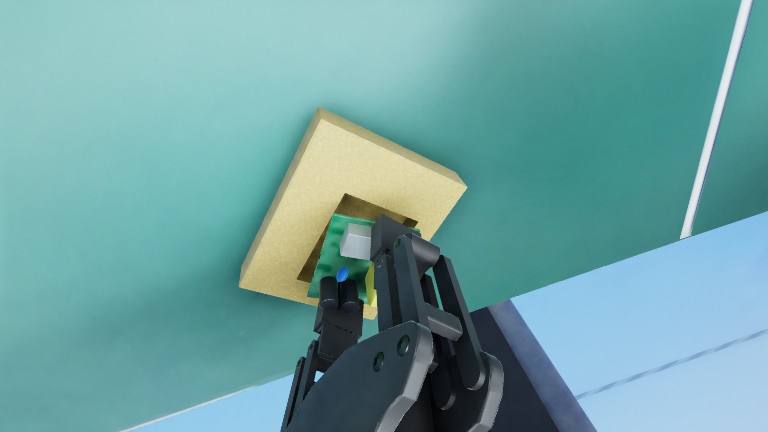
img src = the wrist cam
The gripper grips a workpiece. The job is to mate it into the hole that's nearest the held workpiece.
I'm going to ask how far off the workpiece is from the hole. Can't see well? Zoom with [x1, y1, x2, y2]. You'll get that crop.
[250, 100, 490, 340]
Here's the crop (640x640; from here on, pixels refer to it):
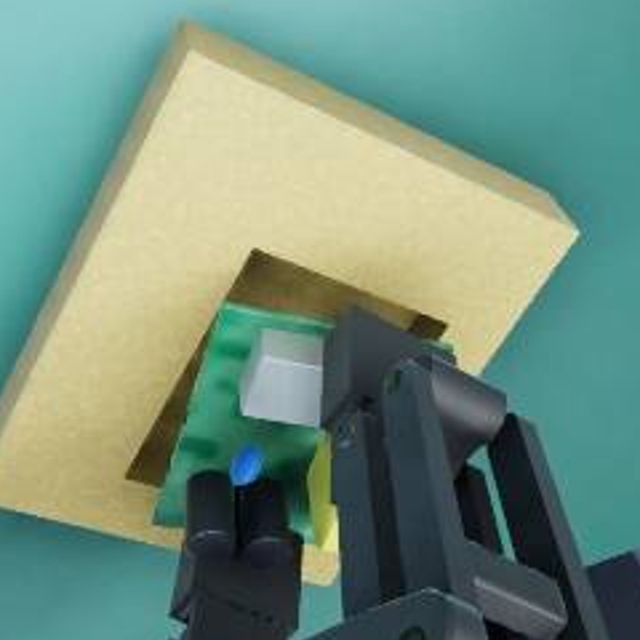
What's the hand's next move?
Swing the workpiece's tail end 6° to the right and 5° nearer to the camera, pivoting on its leading end. Twist it 12° clockwise, as seen from its tail end. Then guide it straight in.
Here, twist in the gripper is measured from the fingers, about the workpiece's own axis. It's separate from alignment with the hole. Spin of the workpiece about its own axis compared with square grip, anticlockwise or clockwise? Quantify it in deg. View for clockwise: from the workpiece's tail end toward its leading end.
13° anticlockwise
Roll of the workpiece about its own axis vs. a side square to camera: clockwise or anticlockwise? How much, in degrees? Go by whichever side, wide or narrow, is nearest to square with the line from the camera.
21° clockwise
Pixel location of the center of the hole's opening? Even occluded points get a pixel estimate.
(284, 401)
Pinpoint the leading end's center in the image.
(294, 436)
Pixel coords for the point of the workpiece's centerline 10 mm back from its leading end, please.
(299, 483)
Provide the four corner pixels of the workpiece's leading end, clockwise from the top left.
(221, 300), (453, 343), (353, 544), (151, 519)
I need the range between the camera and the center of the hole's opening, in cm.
17.6 cm
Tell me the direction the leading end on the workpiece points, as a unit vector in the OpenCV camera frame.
[-0.12, -0.62, 0.78]
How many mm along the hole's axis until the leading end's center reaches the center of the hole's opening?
9 mm
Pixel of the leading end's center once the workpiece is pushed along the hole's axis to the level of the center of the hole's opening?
(286, 400)
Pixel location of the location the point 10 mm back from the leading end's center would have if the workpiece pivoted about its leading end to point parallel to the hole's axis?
(305, 478)
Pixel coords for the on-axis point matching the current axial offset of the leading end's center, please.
(293, 437)
